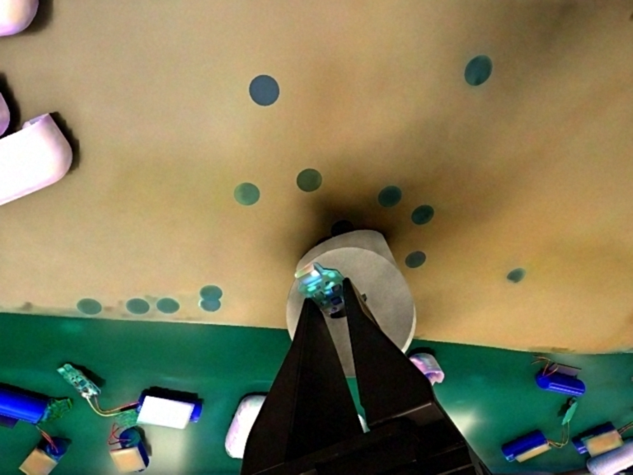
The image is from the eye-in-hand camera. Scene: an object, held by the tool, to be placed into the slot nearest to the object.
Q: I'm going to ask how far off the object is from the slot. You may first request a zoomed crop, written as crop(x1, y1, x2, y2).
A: crop(290, 240, 420, 370)
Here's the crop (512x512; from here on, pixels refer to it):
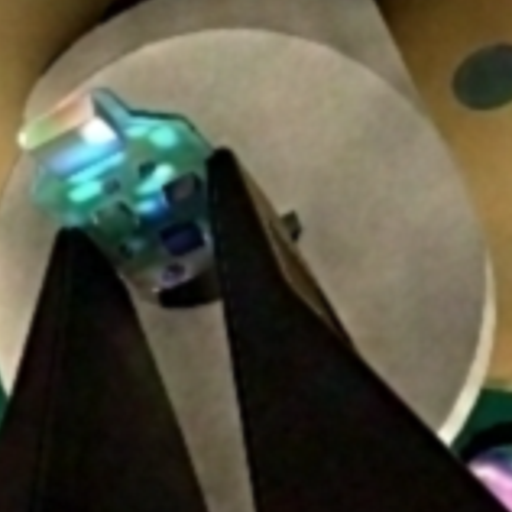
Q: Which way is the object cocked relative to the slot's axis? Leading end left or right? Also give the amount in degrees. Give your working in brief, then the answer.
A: Leading end at [216, 264]
30 mm back along its center line: [103, 156]
If it were straight, that would be at [160, 230]
The difference has a component of 62.8 px left
At about 8.59 px/mm, that's 62.8 / 8.59 = 7.3 mm
Its rear end leans asin(7.3 / 30) = 14° that way, so its leading end points right
Final answer: right, 14°
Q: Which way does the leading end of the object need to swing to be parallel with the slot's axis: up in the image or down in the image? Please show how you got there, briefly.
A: Leading end at [216, 264]
30 mm back along its center line: [103, 156]
If it were straight, that would be at [160, 230]
The difference has a component of 80.8 px up in the image
At about 8.81 px/mm, that's 80.8 / 8.81 = 9.2 mm
Its rear end leans asin(9.2 / 30) = 18° that way, so its leading end points down in the image
Final answer: up
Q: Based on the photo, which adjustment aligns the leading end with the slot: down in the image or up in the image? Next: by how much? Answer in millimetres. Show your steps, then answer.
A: Leading end at [216, 264], slot at [222, 270]
Gap along the axis ≈ 19.9 mm
Pushed straight in, it lands at [245, 283]
Its miss has a component of 13.9 px down in the image
Scale that way ≈ 7.17 px/mm
Offset = 13.9 / 7.17 = 1.9 mm
Final answer: up, 1.9 mm
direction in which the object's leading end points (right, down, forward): [0.49, 0.54, 0.69]
